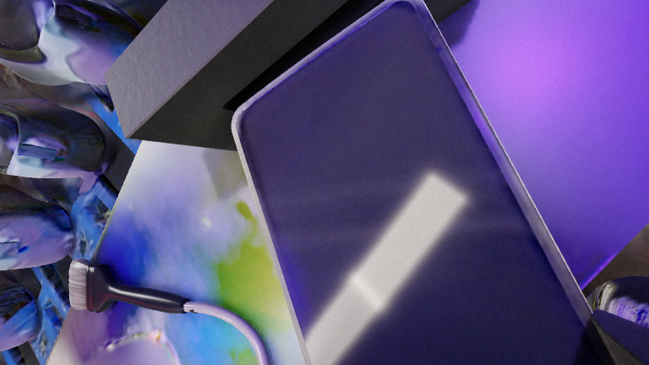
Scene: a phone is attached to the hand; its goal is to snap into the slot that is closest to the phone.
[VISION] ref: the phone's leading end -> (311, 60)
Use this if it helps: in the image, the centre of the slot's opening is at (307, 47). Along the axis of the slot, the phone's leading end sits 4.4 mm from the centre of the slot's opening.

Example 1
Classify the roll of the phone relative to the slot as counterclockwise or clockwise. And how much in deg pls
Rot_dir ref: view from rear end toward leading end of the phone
0.4° clockwise

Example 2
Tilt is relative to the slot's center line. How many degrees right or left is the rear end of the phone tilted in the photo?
3.9° left.

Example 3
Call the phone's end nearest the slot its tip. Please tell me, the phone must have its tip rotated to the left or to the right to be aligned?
To the left.

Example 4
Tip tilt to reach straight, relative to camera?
2.4° toward the camera.

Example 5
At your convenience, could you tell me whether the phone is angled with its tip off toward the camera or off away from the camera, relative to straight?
Away

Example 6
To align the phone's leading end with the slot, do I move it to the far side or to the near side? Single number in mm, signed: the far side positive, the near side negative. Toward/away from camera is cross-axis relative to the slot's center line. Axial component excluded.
-1.5

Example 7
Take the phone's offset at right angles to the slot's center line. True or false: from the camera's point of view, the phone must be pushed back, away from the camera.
False

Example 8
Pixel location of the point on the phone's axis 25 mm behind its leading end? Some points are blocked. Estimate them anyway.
(336, 122)

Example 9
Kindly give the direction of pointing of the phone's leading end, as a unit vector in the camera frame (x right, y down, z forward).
[-0.34, -0.91, 0.24]

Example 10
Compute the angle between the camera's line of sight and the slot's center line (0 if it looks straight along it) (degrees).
56.6

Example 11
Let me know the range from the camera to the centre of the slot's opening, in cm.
12.4 cm

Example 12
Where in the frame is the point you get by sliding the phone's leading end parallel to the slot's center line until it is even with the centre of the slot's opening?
(306, 50)

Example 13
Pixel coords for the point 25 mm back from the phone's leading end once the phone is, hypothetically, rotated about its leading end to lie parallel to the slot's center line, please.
(341, 120)
